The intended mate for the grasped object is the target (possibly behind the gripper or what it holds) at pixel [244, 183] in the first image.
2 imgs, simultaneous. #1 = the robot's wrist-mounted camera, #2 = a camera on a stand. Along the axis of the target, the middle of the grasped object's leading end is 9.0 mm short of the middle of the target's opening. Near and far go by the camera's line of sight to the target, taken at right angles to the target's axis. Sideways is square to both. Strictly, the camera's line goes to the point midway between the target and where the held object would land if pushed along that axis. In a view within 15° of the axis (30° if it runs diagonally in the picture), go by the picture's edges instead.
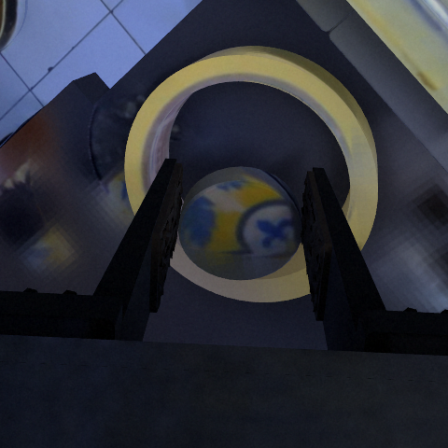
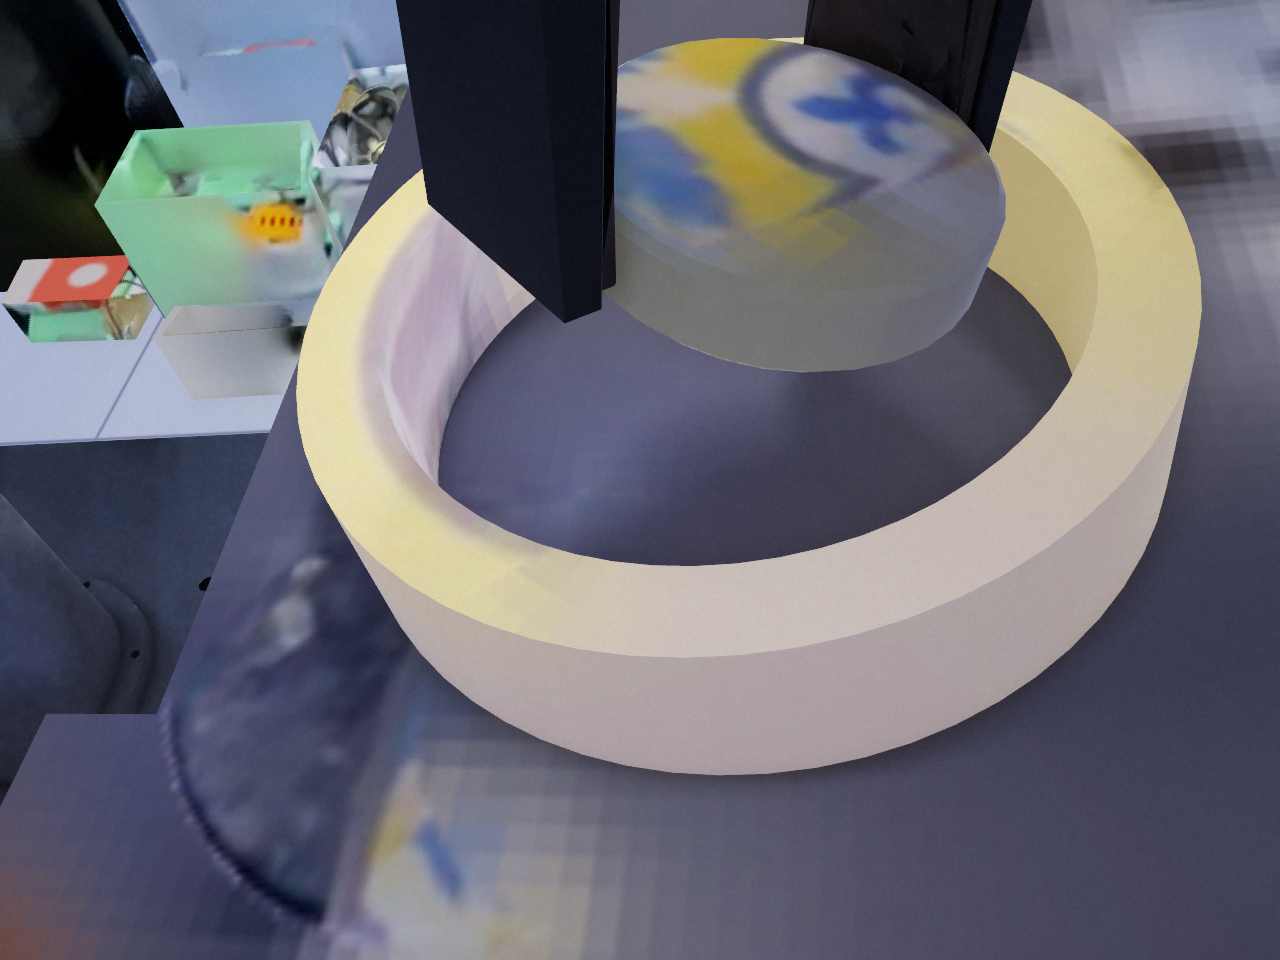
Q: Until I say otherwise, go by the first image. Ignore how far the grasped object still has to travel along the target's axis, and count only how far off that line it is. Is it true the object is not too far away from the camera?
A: No
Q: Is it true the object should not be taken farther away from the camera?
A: Yes
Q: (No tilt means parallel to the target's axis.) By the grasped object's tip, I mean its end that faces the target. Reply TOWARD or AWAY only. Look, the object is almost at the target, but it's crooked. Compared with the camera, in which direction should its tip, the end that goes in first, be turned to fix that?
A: AWAY
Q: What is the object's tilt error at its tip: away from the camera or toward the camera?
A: The tip is off by 4° toward the camera.
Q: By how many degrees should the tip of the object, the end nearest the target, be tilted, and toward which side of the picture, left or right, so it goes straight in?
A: 17° to the right
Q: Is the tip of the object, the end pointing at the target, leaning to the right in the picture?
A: No
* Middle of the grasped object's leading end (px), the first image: (241, 213)
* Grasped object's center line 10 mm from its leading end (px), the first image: (240, 232)
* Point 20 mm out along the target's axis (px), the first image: (230, 207)
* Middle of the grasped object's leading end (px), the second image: (768, 239)
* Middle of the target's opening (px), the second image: (721, 279)
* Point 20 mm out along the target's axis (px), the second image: (695, 130)
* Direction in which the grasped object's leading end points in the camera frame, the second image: [-0.12, 0.65, 0.75]
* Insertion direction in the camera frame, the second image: [0.18, 0.64, 0.74]
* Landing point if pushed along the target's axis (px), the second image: (777, 302)
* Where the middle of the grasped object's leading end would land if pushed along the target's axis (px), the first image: (246, 202)
